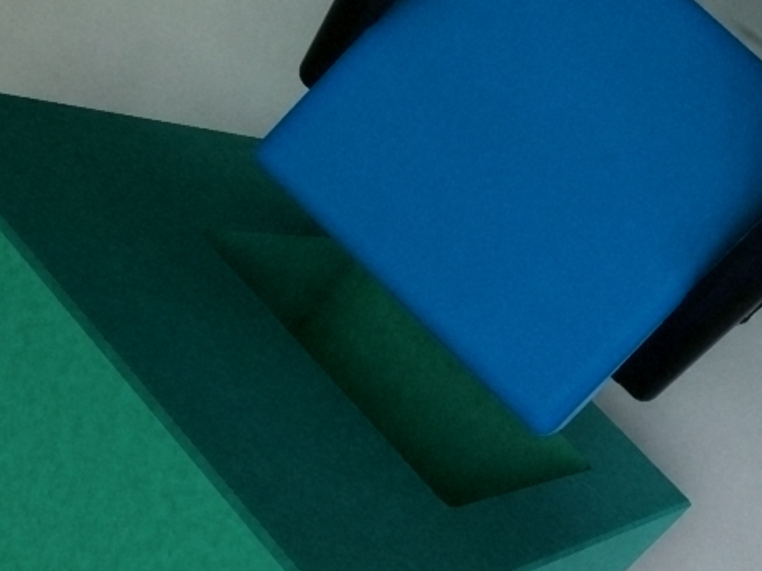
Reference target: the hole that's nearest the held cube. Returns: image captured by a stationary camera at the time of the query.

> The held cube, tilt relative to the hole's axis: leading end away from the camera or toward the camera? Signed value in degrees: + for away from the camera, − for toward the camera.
-16

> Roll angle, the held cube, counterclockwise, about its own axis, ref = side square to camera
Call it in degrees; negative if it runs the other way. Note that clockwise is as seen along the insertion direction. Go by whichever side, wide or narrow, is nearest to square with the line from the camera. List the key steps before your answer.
Across its leading end, its midline runs from [286, 184] to [548, 439]
Square to the camera, that would run from [282, 182] to [547, 437]
So it's rolled about 8° clockwise
Final answer: -8

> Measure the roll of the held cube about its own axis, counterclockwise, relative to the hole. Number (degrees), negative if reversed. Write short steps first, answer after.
Across its leading end, its midline runs from [286, 184] to [548, 439]
Matched to the hole, that would run from [295, 192] to [544, 437]
So it's rolled about 11° counterclockwise
Final answer: +11

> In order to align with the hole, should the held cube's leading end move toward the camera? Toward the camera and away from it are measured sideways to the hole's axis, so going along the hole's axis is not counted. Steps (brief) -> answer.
Leading end at [414, 309], hole at [407, 356]
Gap along the axis ≈ 8.3 mm
Pushed straight in, it lands at [377, 353]
Its miss has a component of 17.6 px toward the camera
Scale that way ≈ 2.44 px/mm
Offset = 17.6 / 2.44 = 7.2 mm
Final answer: no
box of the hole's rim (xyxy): [195, 228, 594, 509]
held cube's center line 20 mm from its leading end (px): [518, 201]
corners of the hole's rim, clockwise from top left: [195, 228], [376, 241], [594, 468], [449, 509]
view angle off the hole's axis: 71°
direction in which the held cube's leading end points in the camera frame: [-0.69, 0.72, 0.09]
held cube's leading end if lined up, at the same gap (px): [443, 313]
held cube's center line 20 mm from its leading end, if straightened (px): [509, 197]
